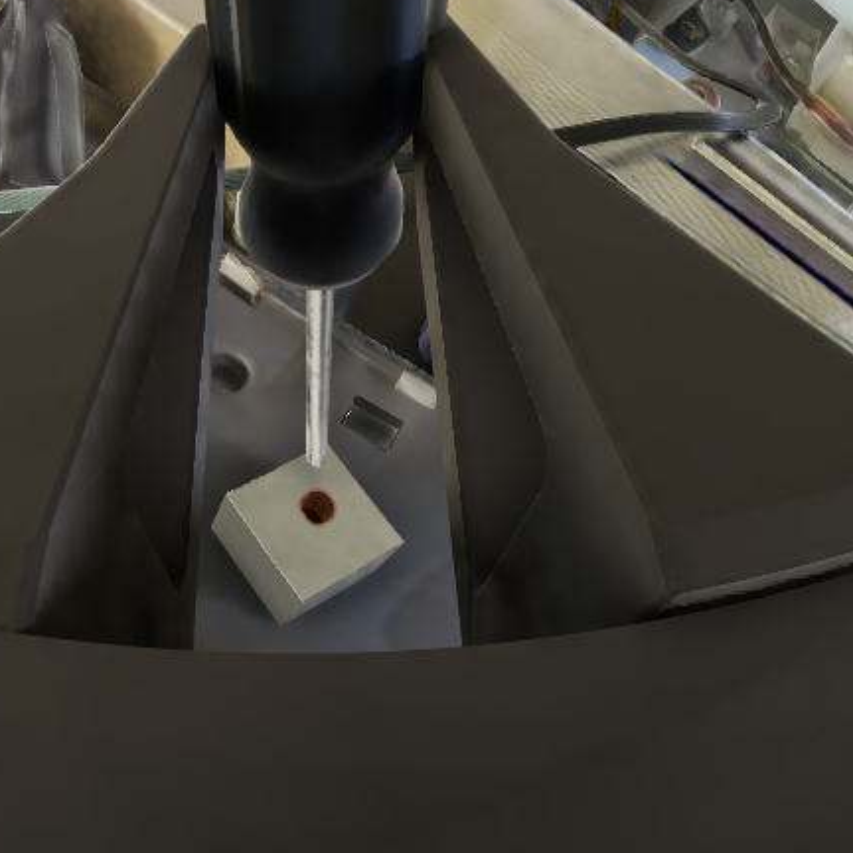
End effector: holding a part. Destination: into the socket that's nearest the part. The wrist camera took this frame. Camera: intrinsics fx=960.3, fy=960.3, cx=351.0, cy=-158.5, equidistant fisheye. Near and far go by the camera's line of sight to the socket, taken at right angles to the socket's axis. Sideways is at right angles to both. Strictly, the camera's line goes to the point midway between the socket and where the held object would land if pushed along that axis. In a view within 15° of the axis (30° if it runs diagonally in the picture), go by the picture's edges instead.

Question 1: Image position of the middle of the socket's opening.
(317, 507)
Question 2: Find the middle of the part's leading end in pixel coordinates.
(316, 467)
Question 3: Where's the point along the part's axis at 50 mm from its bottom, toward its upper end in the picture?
(314, 358)
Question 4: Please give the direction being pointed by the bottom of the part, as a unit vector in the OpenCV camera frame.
[-0.02, 0.86, 0.50]
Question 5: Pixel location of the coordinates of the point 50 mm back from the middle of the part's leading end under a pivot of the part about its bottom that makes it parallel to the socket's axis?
(378, 365)
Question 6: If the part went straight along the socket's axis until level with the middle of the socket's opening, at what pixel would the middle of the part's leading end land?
(315, 468)
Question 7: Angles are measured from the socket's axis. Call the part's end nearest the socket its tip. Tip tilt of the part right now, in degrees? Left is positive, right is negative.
-11°
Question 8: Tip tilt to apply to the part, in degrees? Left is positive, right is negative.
+11°
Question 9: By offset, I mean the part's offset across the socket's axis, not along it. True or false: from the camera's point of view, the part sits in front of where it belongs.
False
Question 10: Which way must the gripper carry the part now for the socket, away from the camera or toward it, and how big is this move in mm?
Toward the camera, 7.7 mm.
